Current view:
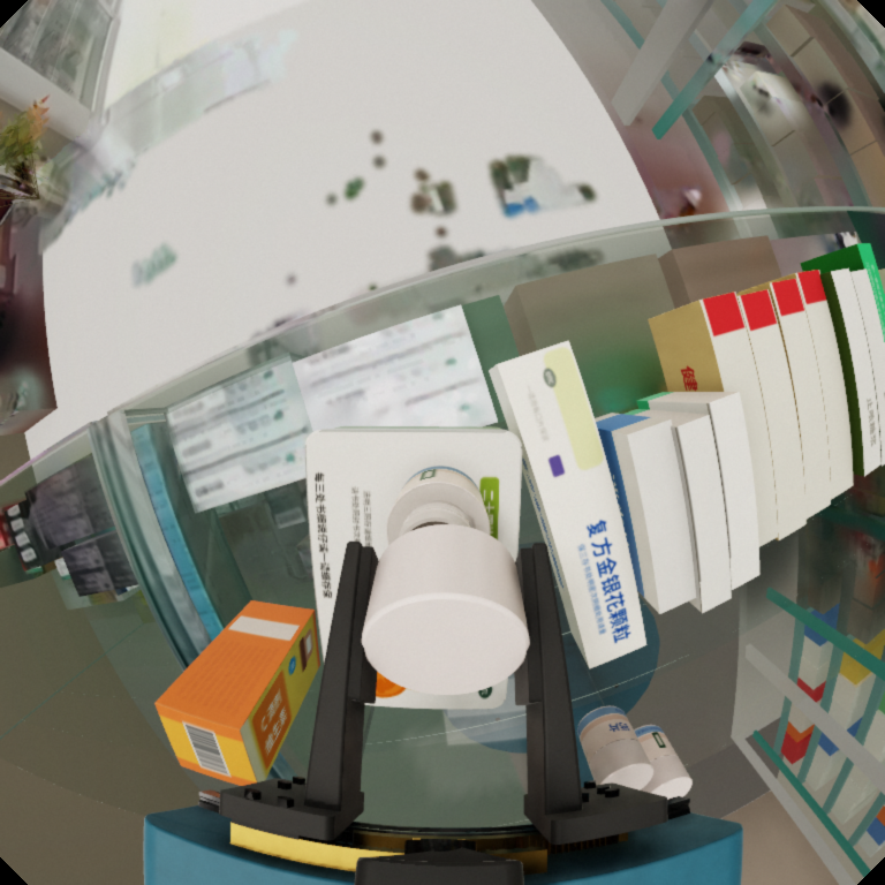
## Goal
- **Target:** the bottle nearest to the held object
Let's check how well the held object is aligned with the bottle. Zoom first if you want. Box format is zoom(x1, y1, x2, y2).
zoom(330, 470, 550, 690)
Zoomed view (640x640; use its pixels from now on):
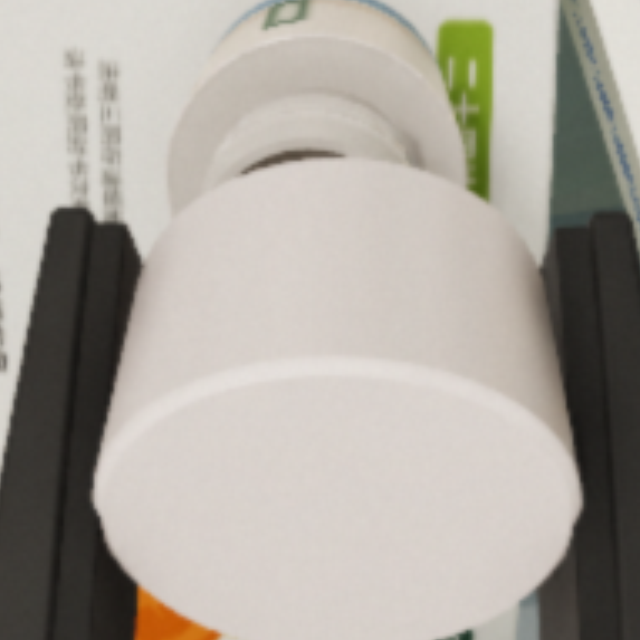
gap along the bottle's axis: 20.2 mm
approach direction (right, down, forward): [0.02, -0.11, 0.99]
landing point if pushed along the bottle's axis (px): (342, 247)
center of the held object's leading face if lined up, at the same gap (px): (302, 320)
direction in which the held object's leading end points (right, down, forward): [0.02, -0.40, 0.92]
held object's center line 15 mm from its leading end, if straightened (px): (338, 393)
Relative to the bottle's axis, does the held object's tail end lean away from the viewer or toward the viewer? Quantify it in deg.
18° away
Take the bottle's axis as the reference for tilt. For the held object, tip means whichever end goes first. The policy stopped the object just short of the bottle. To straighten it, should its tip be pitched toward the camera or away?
Its tip should be pitched away from the camera.
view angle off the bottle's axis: 22°
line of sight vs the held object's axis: 43°
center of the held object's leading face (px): (340, 322)
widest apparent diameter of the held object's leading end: 408 px
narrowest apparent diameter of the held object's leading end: 298 px
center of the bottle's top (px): (309, 246)
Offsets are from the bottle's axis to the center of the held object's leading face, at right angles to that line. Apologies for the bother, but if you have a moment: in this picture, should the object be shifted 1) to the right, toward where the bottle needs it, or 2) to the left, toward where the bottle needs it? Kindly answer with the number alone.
2
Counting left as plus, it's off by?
-3.8 mm
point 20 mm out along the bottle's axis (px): (302, 319)
